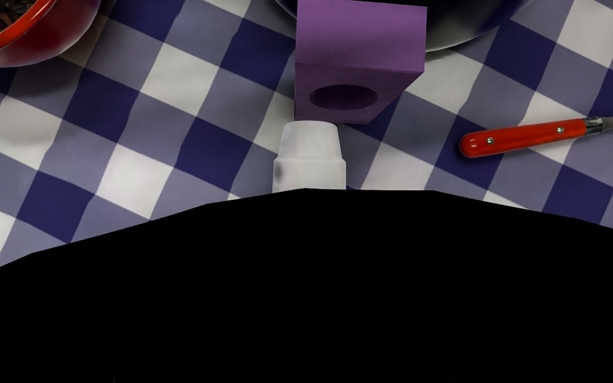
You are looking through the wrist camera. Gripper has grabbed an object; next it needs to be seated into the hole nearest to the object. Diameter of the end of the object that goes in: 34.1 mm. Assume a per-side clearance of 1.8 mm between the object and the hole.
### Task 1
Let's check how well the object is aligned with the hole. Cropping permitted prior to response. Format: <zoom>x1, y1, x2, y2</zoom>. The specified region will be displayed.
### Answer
<zoom>190, 10, 410, 230</zoom>
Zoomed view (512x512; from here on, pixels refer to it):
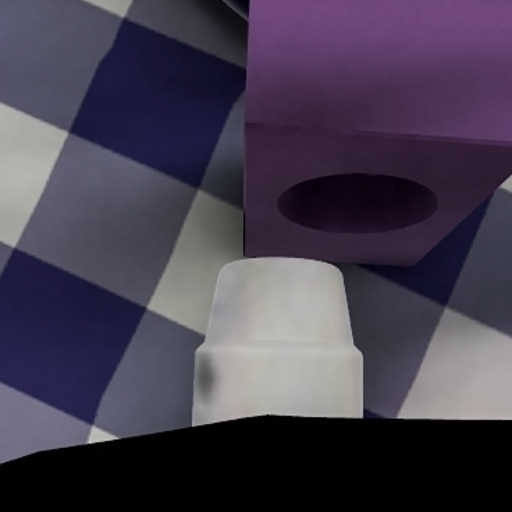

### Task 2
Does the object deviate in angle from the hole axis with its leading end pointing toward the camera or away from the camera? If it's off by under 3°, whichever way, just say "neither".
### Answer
Toward

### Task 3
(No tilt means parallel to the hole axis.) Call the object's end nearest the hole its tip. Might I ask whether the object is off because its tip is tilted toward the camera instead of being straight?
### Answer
Yes

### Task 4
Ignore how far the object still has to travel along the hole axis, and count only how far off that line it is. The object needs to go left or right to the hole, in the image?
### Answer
Right

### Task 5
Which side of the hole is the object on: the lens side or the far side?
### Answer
the lens side
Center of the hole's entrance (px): [356, 207]
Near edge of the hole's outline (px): [363, 173]
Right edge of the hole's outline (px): [436, 209]
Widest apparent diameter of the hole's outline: 162 px
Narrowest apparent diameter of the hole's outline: 60 px
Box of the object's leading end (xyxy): [221, 254, 340, 275]
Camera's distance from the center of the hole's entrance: 15.1 cm
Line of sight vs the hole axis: 70°
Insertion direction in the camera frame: [0.05, -1.00, 0.01]
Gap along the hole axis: 14.8 mm
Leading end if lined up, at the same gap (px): [353, 270]
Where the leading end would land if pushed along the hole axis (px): [283, 202]
